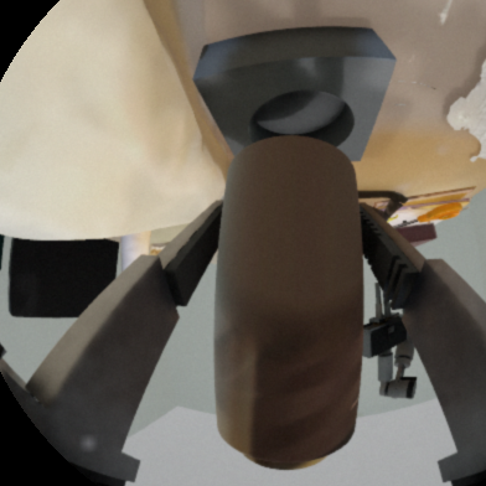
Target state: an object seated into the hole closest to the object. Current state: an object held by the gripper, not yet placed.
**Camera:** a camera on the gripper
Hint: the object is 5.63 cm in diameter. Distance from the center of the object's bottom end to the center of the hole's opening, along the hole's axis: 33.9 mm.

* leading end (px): (291, 180)
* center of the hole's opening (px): (302, 130)
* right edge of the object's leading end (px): (354, 178)
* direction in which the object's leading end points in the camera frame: [0.02, -0.91, 0.41]
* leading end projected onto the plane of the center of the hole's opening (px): (284, 123)

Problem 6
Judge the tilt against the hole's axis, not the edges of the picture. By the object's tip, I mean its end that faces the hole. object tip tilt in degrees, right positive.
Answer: 5.4

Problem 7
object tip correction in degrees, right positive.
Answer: -5.4

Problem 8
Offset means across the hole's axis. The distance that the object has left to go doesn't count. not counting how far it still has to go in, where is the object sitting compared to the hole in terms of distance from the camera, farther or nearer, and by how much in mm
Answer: nearer, 7.3 mm

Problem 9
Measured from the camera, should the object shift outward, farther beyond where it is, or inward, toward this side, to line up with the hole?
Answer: Outward

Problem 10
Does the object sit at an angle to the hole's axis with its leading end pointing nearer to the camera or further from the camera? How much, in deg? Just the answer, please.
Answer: further, 10.0°

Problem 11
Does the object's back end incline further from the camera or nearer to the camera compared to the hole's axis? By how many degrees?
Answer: nearer, 10.0°
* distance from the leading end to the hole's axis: 11.3 mm
